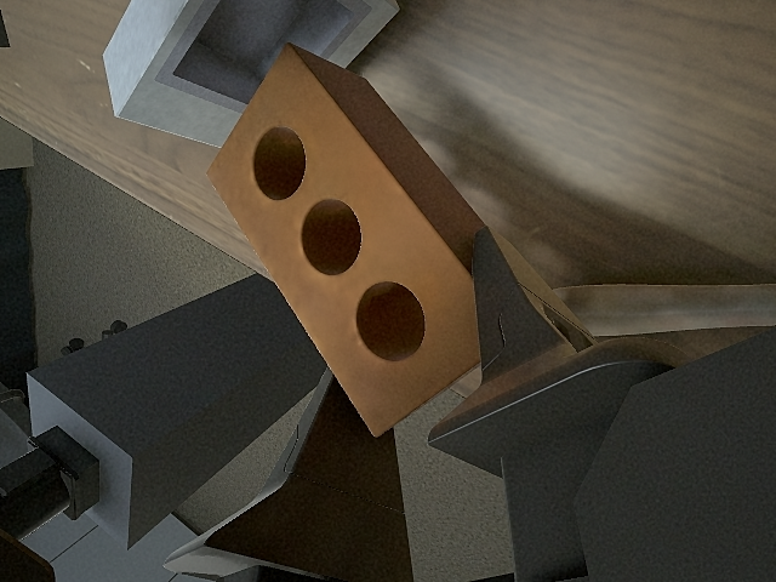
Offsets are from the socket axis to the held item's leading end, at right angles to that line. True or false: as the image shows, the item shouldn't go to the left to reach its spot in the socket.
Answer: True
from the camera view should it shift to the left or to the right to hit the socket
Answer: to the right
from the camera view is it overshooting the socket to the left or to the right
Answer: to the left
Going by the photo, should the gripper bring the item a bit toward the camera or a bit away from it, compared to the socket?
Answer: A bit toward the camera, 4.8 mm.
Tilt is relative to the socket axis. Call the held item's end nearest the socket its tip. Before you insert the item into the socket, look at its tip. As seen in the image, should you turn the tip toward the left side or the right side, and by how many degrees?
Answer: The right side, 15 degrees
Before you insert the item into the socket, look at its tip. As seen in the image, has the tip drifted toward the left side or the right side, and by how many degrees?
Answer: The left side, 15 degrees
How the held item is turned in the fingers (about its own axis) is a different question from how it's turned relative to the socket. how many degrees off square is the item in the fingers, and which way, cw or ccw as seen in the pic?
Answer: 5° cw
